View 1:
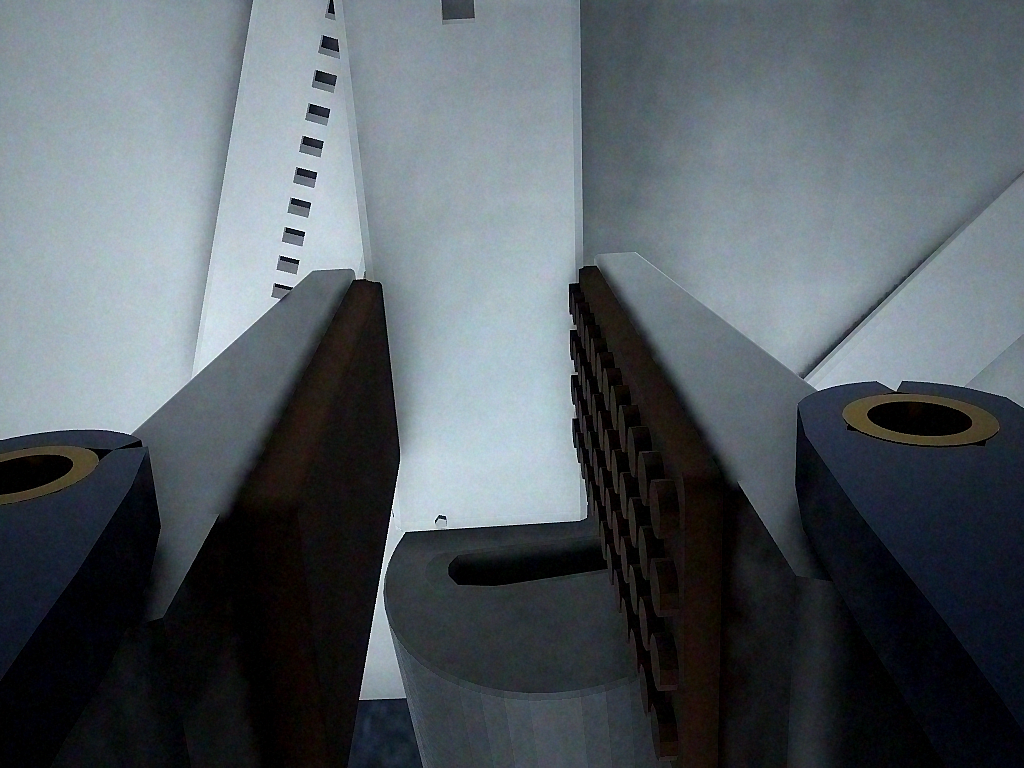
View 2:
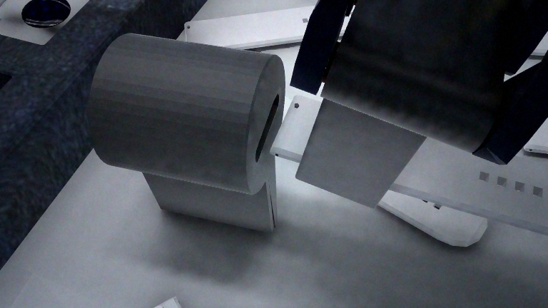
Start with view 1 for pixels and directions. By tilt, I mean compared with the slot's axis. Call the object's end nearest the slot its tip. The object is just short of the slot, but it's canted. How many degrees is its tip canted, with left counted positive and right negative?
+4°

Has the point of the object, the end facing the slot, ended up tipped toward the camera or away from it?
Toward the camera

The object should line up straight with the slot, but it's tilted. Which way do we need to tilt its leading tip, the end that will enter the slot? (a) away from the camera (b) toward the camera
a

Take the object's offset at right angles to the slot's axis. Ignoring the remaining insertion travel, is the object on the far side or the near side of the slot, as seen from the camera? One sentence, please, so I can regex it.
It is on the far side.

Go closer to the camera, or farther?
Closer.

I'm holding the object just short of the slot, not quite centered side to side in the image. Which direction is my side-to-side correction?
Rightward.

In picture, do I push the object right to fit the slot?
Yes

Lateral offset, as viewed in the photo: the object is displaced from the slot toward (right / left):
Left
